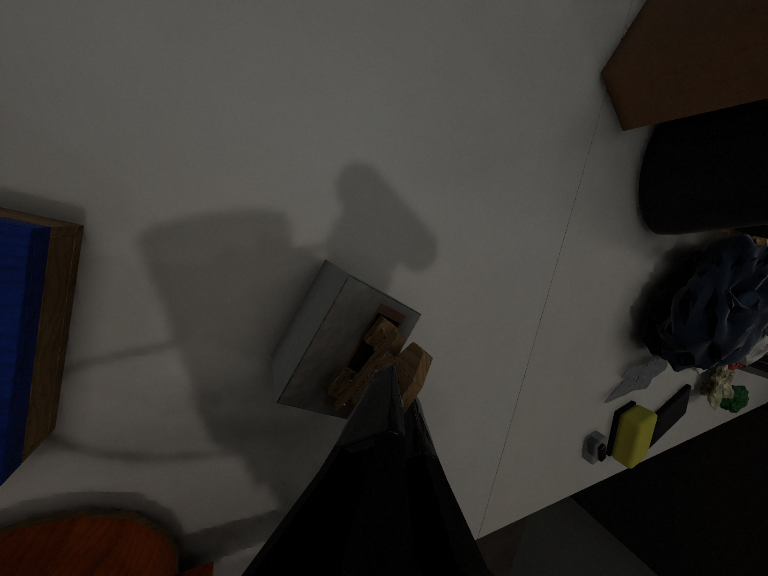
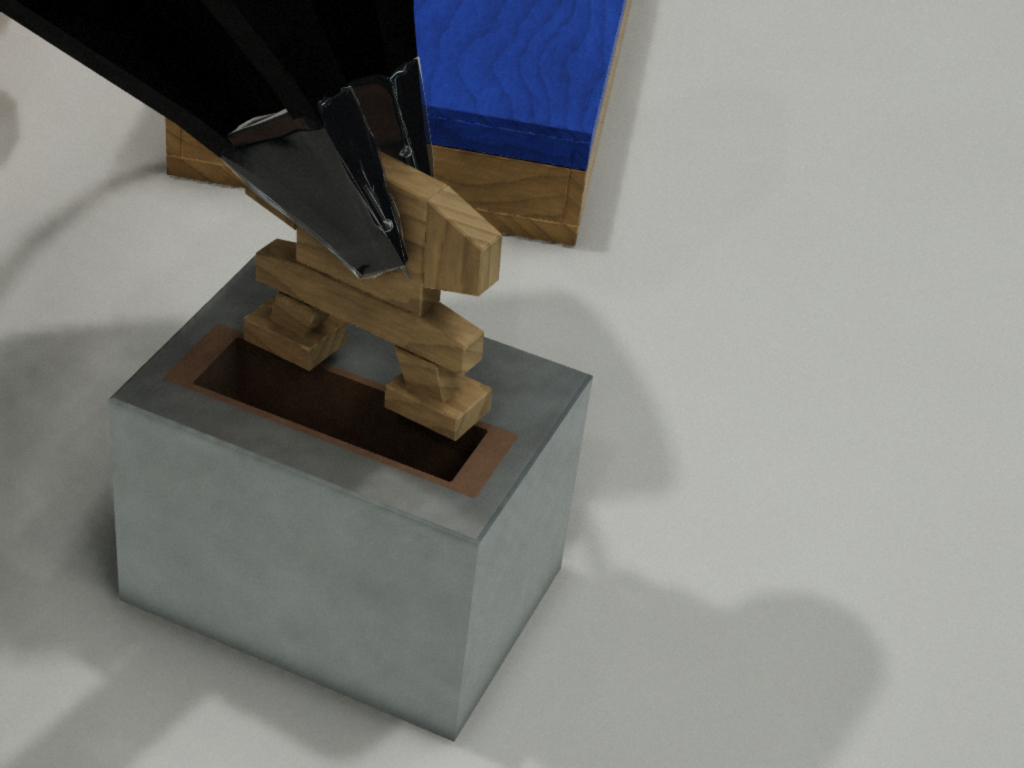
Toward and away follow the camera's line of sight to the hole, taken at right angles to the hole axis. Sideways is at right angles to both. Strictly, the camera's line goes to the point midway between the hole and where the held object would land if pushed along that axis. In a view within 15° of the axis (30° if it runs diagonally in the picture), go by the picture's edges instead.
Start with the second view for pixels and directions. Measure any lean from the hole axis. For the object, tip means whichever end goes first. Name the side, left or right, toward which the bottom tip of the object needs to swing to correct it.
left
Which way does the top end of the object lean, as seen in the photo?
Left
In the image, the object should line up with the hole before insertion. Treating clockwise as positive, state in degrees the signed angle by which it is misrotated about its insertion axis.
+9.2°
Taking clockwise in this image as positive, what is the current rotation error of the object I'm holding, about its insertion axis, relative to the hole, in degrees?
+9.2°
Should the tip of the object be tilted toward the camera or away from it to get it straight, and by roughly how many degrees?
Away from the camera, 1.7°
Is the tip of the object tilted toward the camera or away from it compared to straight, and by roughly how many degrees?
Toward the camera, 1.7°
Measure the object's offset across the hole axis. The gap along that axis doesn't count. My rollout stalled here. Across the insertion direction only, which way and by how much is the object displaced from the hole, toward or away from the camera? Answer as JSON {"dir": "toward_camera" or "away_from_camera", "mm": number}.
{"dir": "away_from_camera", "mm": 5.0}
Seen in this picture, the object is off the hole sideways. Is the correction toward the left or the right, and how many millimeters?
Toward the left, 4.0 mm
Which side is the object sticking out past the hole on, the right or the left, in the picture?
right
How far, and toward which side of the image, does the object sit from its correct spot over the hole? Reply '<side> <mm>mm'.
right 4.0mm
